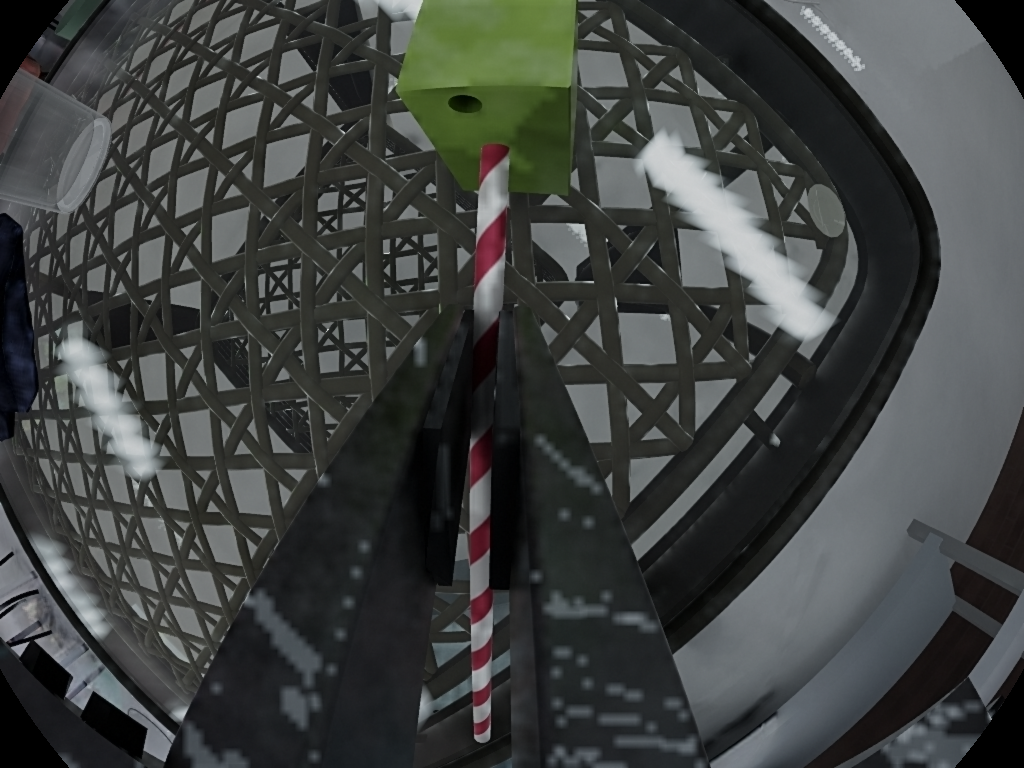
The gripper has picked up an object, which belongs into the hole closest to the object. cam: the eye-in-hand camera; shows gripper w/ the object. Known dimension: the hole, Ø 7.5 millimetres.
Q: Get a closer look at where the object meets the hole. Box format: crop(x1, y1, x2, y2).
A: crop(400, 60, 600, 260)
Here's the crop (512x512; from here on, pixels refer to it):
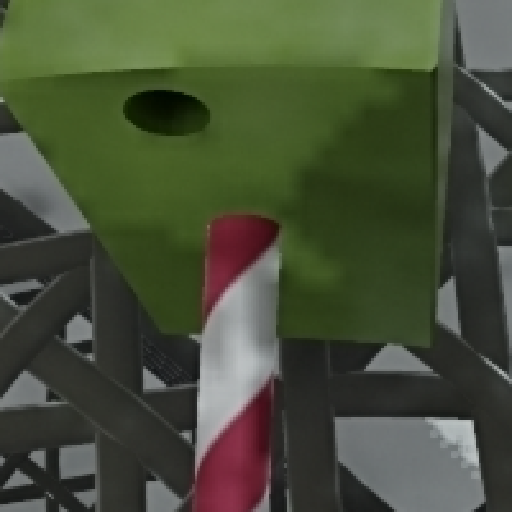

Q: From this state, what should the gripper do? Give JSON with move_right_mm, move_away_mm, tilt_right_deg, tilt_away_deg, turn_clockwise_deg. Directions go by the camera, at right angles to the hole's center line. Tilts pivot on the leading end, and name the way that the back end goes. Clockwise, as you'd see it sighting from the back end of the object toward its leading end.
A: {"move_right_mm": -8.3, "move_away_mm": -7.6, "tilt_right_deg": -4, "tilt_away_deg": -5, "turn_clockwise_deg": 0}

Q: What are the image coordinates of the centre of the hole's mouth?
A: (166, 113)

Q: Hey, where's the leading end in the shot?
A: (244, 227)

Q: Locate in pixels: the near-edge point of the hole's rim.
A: (168, 89)

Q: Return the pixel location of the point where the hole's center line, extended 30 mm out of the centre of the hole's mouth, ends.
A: (115, 430)

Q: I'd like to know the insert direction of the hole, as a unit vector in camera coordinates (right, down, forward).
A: [0.10, -0.99, -0.09]

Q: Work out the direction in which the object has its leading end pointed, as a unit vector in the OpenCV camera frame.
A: [0.04, -0.98, -0.19]

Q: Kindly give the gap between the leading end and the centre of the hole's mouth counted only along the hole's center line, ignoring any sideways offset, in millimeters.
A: 6.7

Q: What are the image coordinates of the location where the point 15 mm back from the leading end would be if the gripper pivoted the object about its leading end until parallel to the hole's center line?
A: (224, 375)

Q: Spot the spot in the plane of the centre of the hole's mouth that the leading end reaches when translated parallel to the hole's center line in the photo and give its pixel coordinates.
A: (253, 167)
